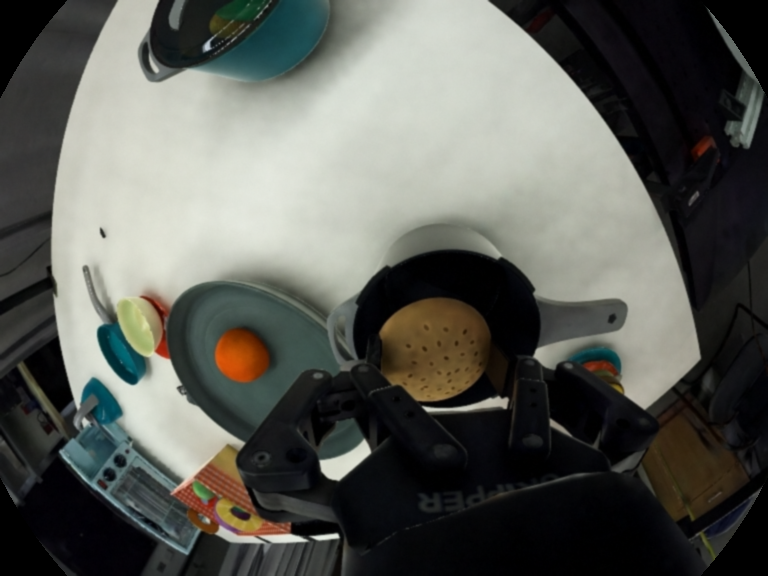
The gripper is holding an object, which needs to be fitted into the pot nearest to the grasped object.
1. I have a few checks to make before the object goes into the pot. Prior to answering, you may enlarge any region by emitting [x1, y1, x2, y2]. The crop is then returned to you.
[300, 160, 650, 510]
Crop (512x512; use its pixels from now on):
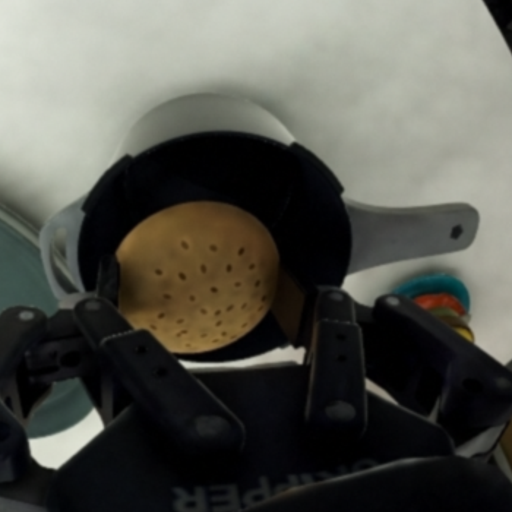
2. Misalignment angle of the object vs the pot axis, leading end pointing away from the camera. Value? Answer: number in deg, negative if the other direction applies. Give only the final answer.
-1.2
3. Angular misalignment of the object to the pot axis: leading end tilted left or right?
left
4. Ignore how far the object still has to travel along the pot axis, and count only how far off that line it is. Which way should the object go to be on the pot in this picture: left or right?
right
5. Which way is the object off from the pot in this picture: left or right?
left
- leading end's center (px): [194, 276]
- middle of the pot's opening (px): [216, 267]
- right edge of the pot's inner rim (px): [347, 254]
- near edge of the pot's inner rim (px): [208, 135]
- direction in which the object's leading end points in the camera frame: [0.03, -0.42, 0.91]
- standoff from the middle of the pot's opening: 4.0 mm
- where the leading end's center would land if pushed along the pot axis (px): [194, 270]
